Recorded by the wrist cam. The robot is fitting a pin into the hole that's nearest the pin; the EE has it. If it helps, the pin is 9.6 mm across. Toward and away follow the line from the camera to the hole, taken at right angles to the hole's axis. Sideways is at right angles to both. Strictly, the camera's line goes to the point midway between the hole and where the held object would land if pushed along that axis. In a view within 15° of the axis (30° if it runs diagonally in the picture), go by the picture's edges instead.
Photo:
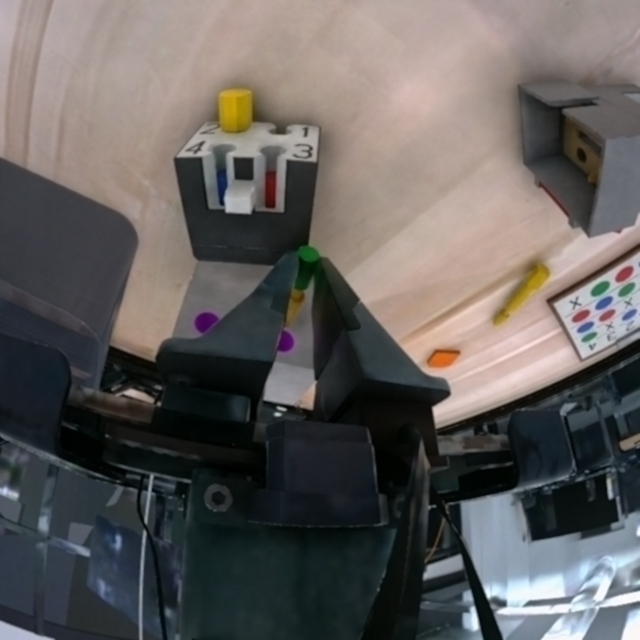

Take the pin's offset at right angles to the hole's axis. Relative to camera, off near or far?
Far

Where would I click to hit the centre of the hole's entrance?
(281, 340)

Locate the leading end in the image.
(286, 326)

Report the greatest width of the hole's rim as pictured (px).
23 px

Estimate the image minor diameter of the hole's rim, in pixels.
19 px

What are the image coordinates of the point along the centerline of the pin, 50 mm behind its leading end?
(306, 262)

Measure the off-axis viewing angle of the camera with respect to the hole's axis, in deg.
33°

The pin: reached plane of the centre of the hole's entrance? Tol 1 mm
Yes

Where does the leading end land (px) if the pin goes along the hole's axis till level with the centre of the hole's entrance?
(285, 326)

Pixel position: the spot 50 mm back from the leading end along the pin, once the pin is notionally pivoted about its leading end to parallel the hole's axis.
(318, 266)

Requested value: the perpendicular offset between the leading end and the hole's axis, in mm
9 mm
